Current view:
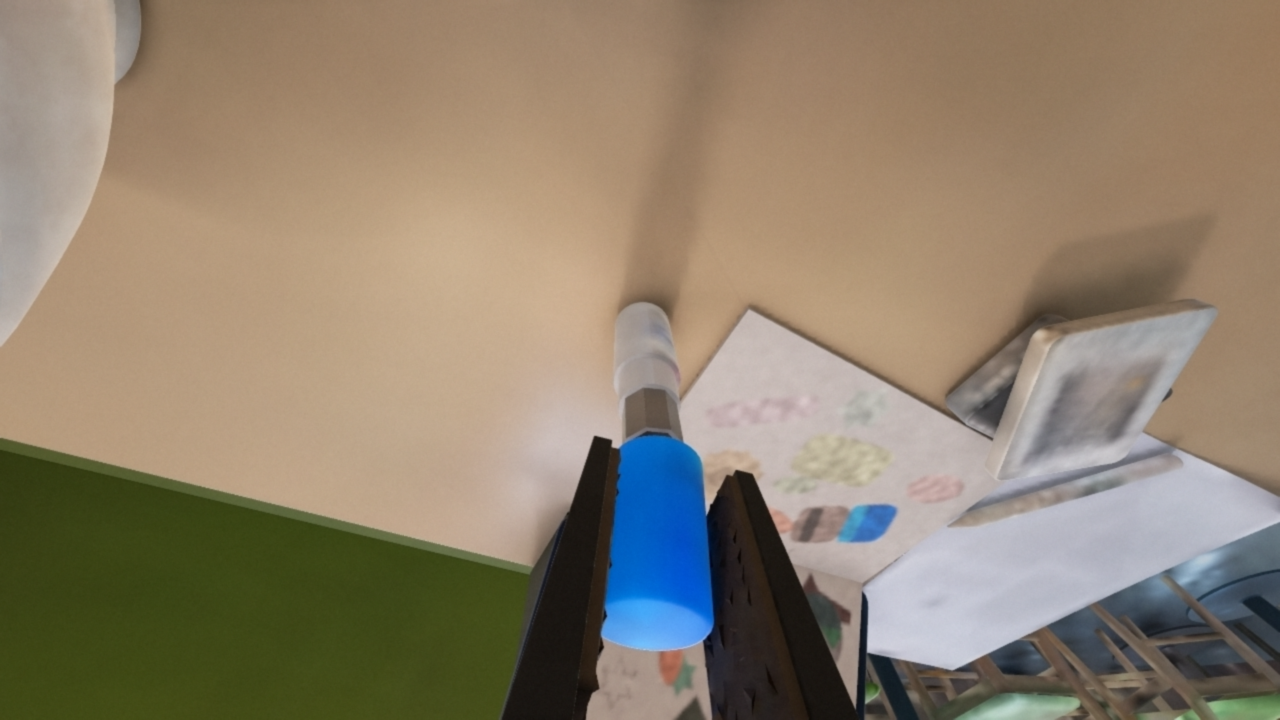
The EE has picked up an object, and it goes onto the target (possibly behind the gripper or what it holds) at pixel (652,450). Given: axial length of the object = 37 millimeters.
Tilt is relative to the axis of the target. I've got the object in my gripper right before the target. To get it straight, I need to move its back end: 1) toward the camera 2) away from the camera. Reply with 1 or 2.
1
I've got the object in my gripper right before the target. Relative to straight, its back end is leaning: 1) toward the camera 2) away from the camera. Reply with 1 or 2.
2
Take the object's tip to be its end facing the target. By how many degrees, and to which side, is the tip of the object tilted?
6° to the right
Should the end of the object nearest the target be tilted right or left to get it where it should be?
left
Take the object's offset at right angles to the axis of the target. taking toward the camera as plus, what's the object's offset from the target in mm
+7 mm
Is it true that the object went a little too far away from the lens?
No
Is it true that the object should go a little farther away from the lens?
Yes
